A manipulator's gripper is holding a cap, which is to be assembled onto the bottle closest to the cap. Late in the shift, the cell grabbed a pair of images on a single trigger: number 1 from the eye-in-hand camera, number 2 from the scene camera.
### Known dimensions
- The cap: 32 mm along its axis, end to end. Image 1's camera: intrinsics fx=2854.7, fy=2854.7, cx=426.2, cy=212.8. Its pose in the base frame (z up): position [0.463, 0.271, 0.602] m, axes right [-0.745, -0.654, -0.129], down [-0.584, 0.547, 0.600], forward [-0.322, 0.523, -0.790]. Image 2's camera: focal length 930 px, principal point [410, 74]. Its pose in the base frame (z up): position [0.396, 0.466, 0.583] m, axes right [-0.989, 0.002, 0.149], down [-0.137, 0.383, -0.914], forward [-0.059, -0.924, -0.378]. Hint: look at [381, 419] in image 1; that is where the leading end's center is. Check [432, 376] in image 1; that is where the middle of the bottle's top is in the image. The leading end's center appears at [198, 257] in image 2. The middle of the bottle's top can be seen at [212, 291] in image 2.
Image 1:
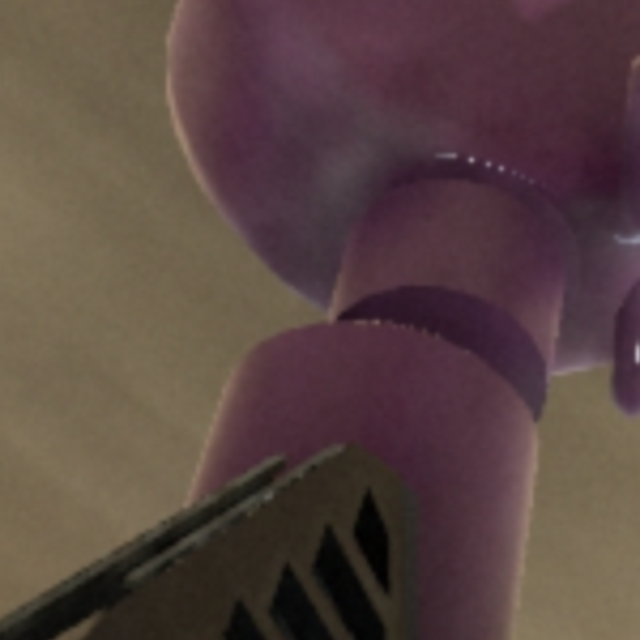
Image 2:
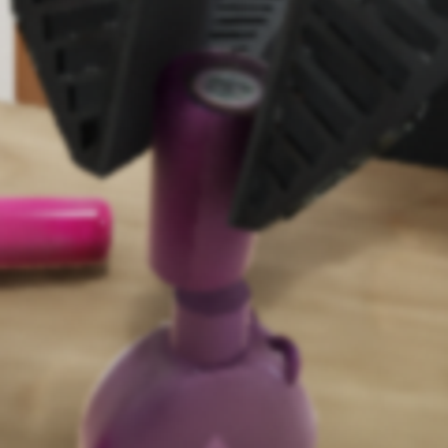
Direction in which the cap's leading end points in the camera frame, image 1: [0.16, -0.71, 0.68]
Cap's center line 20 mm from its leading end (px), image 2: [214, 149]
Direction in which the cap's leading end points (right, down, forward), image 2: [-0.22, 0.84, 0.50]
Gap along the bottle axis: 5.6 mm
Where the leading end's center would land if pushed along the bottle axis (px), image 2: [196, 288]
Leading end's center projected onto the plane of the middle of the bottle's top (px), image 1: [398, 344]
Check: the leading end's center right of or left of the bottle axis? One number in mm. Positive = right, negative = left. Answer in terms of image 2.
-2.5
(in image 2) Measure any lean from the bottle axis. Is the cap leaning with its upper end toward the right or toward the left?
Its upper end is leaning toward the right.
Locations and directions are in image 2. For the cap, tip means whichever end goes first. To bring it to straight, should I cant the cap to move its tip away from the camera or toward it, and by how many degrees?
Tip toward the camera, 8.5°
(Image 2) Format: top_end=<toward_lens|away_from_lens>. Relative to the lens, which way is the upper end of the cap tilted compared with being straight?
top_end=toward_lens
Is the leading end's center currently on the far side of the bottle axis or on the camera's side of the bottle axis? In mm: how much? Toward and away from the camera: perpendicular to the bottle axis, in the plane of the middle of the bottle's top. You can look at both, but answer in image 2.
0.7 mm to the far side
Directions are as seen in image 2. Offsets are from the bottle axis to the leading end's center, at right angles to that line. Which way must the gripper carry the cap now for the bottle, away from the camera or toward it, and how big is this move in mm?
Toward the camera, 0.7 mm.
